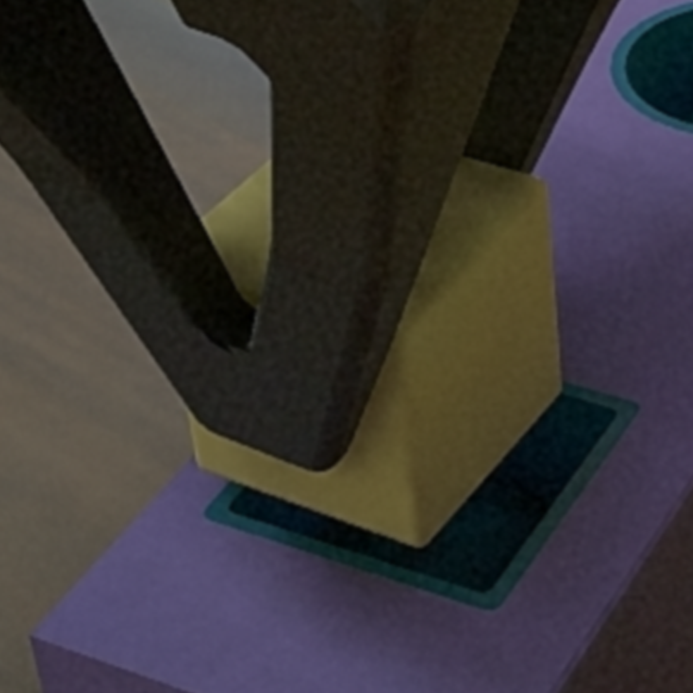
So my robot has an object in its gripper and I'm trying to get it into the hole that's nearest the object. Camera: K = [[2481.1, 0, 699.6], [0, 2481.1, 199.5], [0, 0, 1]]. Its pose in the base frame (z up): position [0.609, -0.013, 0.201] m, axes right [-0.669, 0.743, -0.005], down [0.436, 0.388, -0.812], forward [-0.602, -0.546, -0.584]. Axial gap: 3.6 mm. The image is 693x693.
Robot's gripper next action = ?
Twist the object 4° anticlockwise, as seen from its upper end. Move the object 4 mm to the right. Then guide it straight in.
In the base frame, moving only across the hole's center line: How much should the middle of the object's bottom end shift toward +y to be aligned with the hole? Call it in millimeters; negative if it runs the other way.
3
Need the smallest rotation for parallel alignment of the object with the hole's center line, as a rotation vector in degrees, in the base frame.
[-1, 0, 0]
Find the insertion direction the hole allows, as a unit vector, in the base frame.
[0.00, 0.00, -1.00]
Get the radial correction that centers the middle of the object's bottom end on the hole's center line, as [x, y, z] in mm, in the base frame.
[-2.6, 3.0, 0.0]
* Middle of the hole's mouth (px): [427, 459]
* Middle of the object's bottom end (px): [383, 430]
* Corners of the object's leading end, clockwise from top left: [194, 471], [347, 321], [565, 391], [423, 554]
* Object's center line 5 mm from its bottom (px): [378, 390]
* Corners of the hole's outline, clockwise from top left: [374, 338], [620, 410], [487, 595], [224, 510]
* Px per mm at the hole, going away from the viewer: 6.8
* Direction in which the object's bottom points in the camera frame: [0.02, 0.82, 0.57]
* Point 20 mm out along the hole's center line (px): [412, 296]
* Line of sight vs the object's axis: 50°
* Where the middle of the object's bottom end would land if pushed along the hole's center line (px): [386, 458]
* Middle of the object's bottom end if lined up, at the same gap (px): [424, 431]
